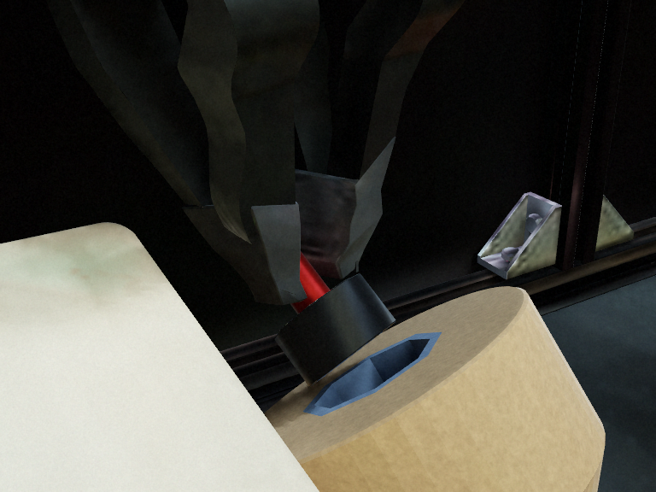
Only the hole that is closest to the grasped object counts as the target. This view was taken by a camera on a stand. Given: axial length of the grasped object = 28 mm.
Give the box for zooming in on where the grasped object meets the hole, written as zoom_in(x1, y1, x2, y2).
zoom_in(220, 180, 490, 450)
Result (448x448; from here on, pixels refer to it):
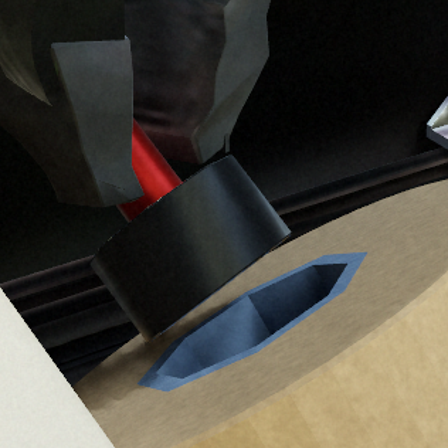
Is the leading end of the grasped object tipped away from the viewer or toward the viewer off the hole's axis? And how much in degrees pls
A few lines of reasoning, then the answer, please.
Leading end at (220, 289)
10 mm back along its center line: (178, 232)
If it were straight, that would be at (184, 228)
The difference has a component of 1.6 px away from the viewer
At about 0.87 px/mm, that's 1.6 / 0.87 = 1.8 mm
Its rear end leans asin(1.8 / 10) = 10° that way, so its leading end points toward the viewer
Answer: toward, 10°
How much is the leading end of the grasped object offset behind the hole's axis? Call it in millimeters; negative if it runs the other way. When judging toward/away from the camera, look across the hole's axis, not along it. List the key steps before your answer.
Leading end at (220, 289), hole at (251, 318)
Gap along the axis ≈ 4.3 mm
Pushed straight in, it lands at (235, 315)
Its miss has a component of 11.1 px away from the viewer
Scale that way ≈ 1.5 px/mm
Offset = 11.1 / 1.5 = 7.4 mm
Answer: 7.4
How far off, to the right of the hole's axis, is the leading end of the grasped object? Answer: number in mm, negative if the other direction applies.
-1.7
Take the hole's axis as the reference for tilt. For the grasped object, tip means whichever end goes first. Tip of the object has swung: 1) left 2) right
2
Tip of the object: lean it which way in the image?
Left
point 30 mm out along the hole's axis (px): (140, 128)
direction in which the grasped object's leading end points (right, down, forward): [0.60, 0.79, -0.14]
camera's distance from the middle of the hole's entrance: 17.0 cm
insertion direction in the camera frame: [0.50, 0.86, 0.04]
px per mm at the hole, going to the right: 7.3
